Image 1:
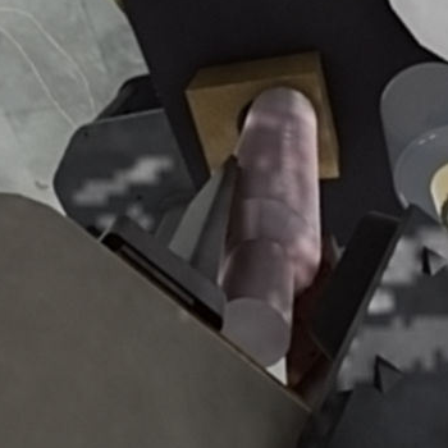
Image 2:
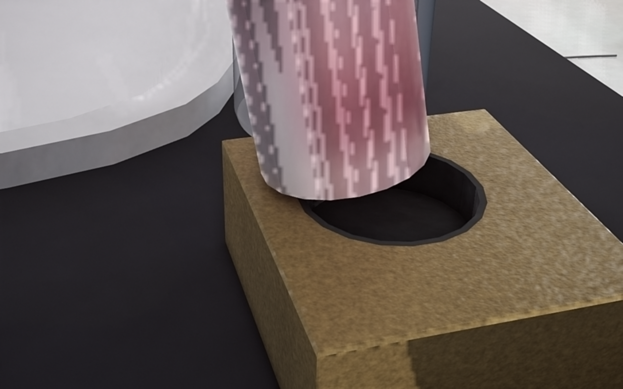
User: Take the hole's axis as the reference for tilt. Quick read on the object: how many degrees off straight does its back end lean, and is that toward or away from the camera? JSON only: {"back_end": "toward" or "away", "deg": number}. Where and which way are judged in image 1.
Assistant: {"back_end": "toward", "deg": 10.5}
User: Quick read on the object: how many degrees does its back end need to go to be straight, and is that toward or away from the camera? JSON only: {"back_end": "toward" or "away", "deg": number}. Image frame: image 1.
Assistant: {"back_end": "away", "deg": 10.5}
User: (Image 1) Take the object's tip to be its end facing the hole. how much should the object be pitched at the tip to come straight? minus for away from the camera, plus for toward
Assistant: +10.5°
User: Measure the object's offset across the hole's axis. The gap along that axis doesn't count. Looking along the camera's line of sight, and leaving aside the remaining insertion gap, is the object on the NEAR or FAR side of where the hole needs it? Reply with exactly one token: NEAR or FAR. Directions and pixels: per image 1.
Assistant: NEAR
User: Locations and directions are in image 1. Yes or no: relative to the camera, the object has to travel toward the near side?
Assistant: No
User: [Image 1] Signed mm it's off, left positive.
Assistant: -5.3 mm
